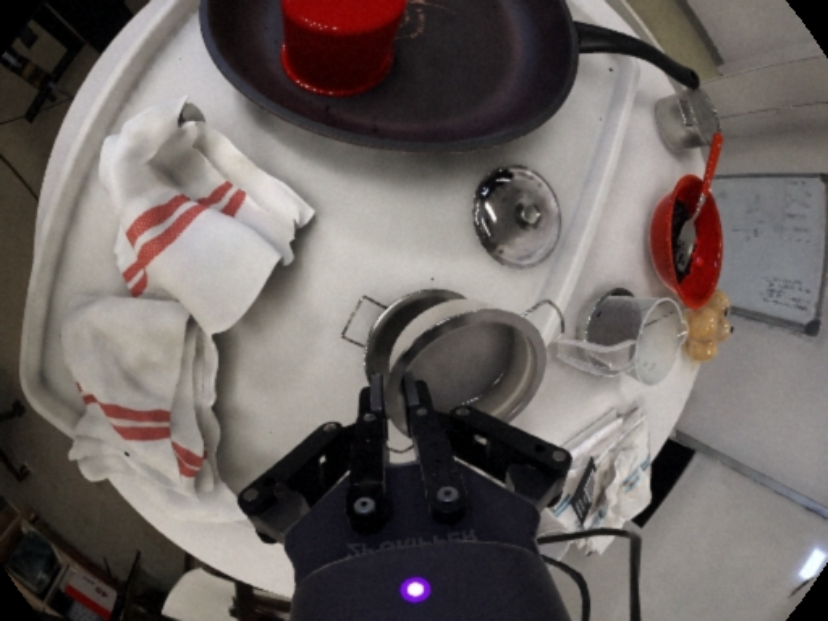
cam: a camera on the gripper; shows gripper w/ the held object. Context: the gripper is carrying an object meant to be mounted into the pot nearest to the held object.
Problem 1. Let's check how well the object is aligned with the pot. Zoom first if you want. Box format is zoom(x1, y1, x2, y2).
zoom(310, 220, 560, 470)
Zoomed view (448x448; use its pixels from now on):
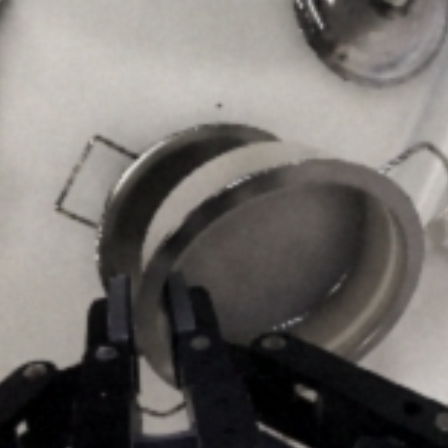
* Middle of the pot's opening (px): (220, 246)
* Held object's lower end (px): (259, 247)
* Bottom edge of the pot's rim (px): (219, 344)
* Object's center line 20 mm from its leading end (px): (279, 281)
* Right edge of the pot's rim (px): (318, 237)
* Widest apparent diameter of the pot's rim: 216 px
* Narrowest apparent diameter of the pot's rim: 194 px
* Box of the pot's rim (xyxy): [112, 139, 317, 344]
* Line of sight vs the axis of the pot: 25°
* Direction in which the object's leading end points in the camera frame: [-0.22, -0.44, 0.87]
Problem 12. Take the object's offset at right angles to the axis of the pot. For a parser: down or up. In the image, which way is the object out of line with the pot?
up
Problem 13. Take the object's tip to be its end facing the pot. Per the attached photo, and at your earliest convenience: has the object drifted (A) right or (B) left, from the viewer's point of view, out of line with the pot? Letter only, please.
A
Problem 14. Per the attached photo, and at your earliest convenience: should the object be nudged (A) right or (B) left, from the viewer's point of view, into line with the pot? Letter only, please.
B
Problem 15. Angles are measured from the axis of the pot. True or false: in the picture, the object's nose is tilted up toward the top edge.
True
